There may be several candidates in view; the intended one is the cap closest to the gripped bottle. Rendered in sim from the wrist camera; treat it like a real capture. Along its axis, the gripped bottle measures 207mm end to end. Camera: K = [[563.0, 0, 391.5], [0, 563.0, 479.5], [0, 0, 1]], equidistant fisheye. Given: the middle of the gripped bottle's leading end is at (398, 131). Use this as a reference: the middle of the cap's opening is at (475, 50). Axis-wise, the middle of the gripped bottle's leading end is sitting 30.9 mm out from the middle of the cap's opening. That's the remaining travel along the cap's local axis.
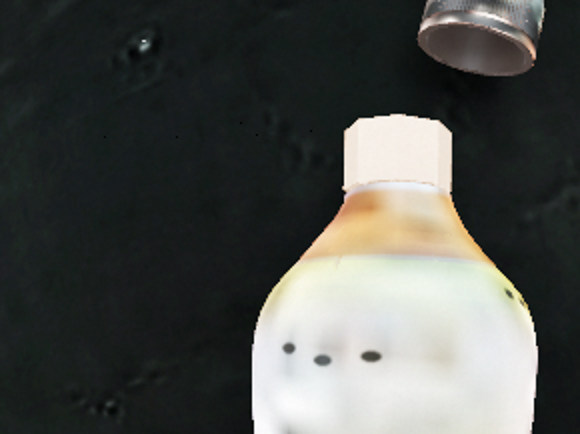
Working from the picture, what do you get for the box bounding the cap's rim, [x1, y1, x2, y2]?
[426, 26, 525, 72]

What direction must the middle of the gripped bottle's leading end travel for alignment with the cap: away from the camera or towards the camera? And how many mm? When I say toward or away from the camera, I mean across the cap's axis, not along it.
8.4 mm away

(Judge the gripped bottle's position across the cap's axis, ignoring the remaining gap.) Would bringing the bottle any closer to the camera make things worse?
Yes

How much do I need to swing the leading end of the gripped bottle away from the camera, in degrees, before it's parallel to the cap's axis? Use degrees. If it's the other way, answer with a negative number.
-0.8

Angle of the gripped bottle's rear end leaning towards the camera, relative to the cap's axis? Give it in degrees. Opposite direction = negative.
0.8

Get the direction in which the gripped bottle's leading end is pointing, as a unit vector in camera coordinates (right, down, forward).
[0.02, -0.95, -0.31]

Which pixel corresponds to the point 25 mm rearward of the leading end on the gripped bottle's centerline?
(396, 229)

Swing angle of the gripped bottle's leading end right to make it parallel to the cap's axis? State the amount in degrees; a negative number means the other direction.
11.1

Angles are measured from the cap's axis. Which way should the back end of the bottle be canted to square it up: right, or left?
It should be canted left.

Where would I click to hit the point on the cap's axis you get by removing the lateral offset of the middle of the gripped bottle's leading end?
(452, 152)

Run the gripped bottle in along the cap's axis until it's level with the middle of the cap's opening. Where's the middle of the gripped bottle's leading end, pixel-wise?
(424, 25)

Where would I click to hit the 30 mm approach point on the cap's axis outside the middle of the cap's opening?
(452, 148)

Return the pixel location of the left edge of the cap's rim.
(425, 39)

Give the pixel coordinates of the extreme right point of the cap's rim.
(524, 63)

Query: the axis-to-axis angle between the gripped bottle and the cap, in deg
11.2
